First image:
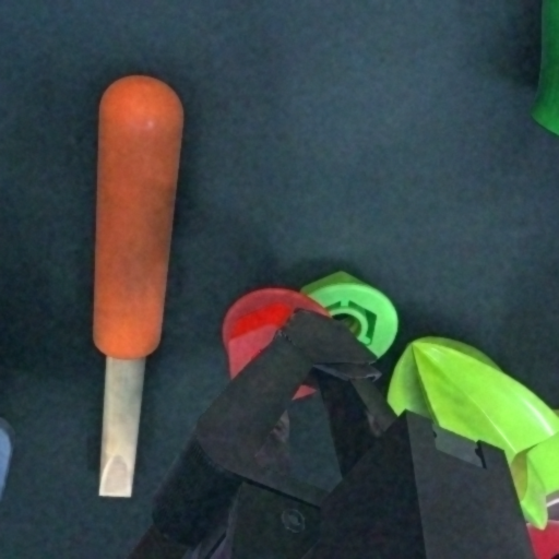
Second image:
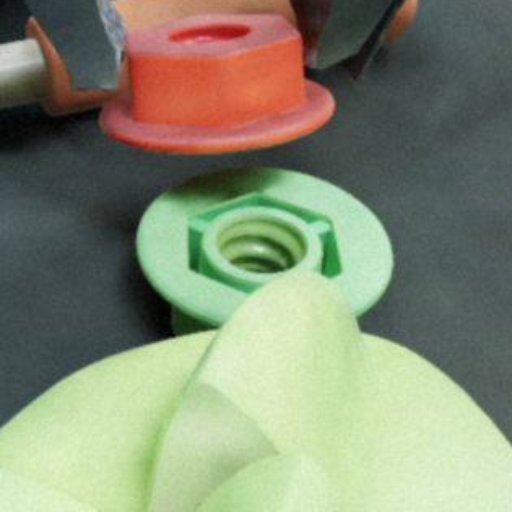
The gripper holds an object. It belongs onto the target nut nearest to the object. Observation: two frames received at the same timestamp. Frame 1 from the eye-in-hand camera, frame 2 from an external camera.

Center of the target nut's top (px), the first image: (341, 332)
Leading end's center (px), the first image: (282, 338)
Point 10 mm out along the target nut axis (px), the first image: (346, 354)
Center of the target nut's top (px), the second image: (261, 236)
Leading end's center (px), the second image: (214, 117)
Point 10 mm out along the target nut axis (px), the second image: (265, 178)
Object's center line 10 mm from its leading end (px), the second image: (209, 52)
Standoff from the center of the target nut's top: 8 mm
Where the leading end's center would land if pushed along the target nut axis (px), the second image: (213, 160)
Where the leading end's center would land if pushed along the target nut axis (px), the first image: (280, 321)

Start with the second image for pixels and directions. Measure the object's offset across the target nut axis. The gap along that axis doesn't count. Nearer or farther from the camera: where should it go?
nearer

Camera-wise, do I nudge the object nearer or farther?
nearer

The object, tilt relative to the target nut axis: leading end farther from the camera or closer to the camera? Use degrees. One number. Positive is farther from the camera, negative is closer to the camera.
-15

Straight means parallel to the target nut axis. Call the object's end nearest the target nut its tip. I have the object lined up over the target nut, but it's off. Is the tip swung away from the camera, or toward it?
Toward the camera.

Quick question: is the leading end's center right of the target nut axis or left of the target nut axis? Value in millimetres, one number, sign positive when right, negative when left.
-7

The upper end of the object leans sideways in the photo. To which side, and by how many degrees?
Left, 6°

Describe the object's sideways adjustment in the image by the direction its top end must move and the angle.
Right, 6°
